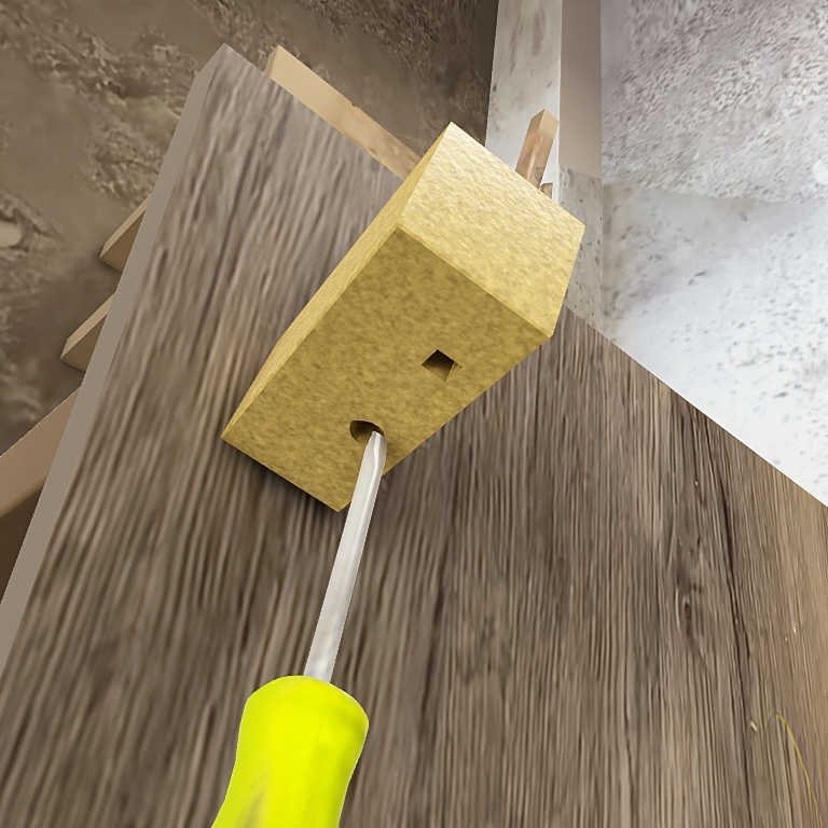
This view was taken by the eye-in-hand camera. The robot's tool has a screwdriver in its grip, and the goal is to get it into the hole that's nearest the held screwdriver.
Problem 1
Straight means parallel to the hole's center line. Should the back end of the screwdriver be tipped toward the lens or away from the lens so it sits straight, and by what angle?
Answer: Away from the lens, 11°
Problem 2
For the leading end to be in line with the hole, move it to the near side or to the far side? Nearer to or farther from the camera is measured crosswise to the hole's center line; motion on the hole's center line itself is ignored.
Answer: far side
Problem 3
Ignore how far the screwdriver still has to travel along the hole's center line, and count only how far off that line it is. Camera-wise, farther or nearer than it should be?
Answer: Nearer
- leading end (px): (380, 436)
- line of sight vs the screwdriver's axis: 42°
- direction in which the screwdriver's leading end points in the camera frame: [0.14, -0.62, 0.77]
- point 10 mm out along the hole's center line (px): (353, 464)
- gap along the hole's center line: 1 mm
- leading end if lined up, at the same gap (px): (366, 436)
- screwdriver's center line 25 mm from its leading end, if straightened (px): (344, 516)
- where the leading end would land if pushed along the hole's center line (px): (381, 434)
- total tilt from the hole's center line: 12°
